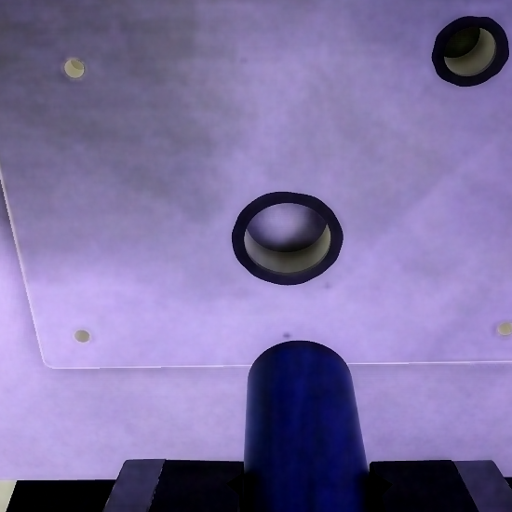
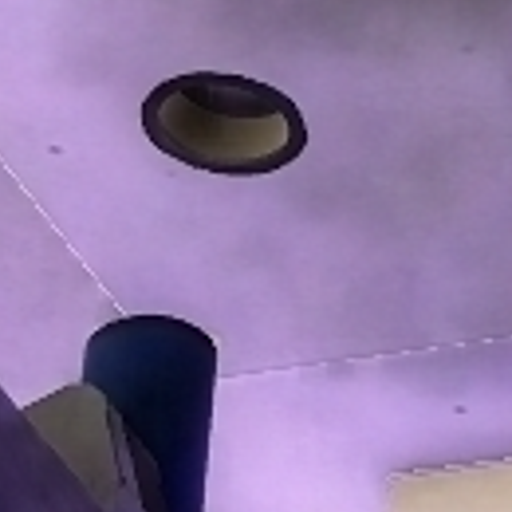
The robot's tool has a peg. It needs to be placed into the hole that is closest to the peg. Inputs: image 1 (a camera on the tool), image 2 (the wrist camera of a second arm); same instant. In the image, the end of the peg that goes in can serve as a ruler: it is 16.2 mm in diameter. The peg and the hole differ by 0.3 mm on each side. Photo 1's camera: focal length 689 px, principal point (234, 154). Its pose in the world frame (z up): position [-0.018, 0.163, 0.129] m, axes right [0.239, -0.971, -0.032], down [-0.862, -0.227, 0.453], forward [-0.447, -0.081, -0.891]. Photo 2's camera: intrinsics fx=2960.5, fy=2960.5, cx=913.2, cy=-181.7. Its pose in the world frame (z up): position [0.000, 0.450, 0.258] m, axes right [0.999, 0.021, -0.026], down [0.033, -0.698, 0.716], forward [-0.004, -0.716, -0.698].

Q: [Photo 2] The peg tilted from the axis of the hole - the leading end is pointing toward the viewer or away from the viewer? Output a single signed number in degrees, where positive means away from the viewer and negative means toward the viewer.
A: 5
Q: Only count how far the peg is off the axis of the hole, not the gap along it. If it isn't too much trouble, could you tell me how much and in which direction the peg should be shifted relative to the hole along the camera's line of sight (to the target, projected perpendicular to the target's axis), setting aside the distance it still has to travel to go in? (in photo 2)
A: 2.1 mm toward the camera
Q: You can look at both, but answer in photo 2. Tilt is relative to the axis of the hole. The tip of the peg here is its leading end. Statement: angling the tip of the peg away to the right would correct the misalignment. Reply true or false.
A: true
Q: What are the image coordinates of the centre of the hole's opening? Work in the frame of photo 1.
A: (287, 240)
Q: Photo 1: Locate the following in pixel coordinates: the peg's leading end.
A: (299, 382)
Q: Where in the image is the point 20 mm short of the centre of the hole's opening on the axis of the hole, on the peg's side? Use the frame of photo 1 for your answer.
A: (291, 305)
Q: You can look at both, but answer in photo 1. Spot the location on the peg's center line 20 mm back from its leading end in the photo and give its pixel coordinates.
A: (305, 484)
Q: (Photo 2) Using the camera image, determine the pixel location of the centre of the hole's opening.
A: (223, 125)
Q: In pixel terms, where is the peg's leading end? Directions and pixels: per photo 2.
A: (151, 351)
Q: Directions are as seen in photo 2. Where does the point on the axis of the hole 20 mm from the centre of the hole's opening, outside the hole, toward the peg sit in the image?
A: (194, 248)
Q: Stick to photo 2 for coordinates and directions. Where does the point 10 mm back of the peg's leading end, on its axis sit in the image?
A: (143, 418)
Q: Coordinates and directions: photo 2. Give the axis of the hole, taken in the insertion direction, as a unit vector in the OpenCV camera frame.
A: [0.03, -0.72, 0.70]
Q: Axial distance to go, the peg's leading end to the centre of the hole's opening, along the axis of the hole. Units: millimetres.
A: 34.9 mm
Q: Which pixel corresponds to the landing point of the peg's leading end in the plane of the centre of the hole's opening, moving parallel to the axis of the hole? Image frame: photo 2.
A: (205, 131)
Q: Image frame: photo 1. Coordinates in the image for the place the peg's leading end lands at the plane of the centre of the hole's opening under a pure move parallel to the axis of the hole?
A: (290, 252)
